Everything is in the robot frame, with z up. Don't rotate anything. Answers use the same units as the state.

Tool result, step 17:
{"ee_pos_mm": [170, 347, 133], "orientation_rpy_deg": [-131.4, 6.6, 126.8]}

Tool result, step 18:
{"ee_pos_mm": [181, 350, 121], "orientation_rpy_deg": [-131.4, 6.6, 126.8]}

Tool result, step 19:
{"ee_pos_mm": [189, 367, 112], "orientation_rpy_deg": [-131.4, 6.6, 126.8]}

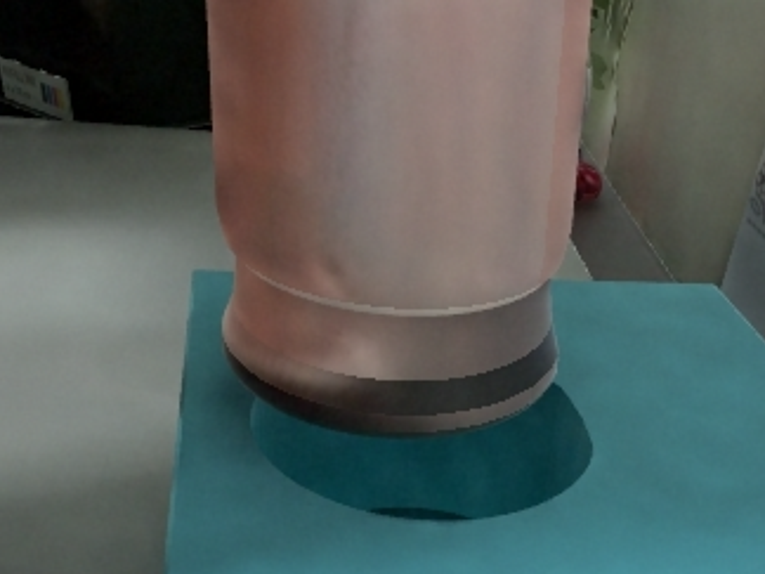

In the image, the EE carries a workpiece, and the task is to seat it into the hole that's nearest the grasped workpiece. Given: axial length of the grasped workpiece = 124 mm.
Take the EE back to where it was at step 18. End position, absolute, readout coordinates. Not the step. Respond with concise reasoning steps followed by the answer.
Now at [189, 367, 112]
Move by [-8, -17, 9]
x: 189 - 8 = 181
y: 367 - 17 = 350
z: 112 + 9 = 121
Answer: [181, 350, 121]
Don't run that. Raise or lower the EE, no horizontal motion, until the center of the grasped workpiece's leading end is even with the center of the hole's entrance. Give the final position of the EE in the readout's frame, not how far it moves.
[189, 367, 105]
